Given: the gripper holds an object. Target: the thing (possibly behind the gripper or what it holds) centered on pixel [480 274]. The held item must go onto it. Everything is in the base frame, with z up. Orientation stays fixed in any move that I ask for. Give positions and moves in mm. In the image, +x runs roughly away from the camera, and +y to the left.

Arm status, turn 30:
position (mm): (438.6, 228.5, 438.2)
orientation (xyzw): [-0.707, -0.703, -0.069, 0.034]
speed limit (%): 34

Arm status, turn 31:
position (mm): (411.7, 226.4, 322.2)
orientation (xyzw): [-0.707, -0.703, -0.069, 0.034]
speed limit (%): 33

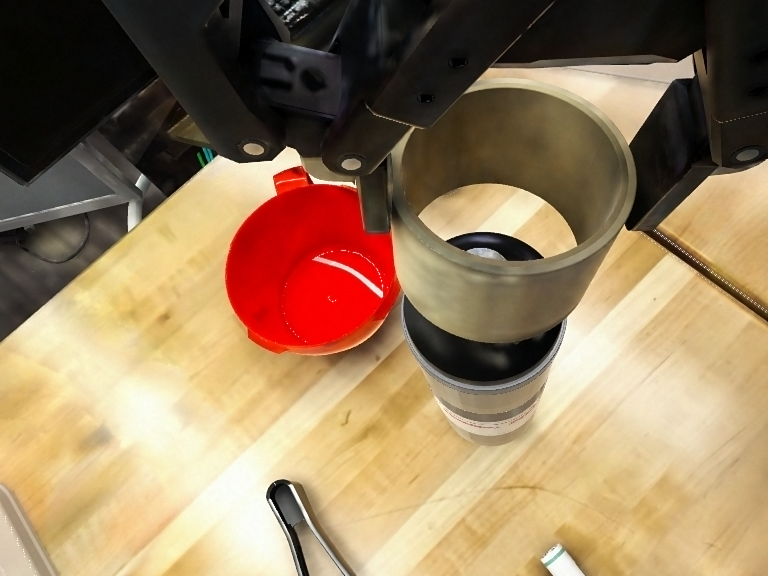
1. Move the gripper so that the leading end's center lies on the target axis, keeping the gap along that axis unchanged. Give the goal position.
(415.3, 230.3, 322.2)
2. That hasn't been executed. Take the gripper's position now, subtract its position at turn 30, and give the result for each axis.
(-26.9, -2.1, -116.0)
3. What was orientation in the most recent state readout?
[-0.707, -0.703, -0.069, 0.034]
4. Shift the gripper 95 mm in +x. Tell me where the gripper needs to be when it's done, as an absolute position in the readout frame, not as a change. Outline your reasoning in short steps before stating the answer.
Now at (411.7, 226.4, 322.2)
Move by (95.0, 0.0, 0.0)
x: 411.7 + 95.0 = 506.7
y: 226.4 + 0.0 = 226.4
z: 322.2 + 0.0 = 322.2
=> (506.7, 226.4, 322.2)
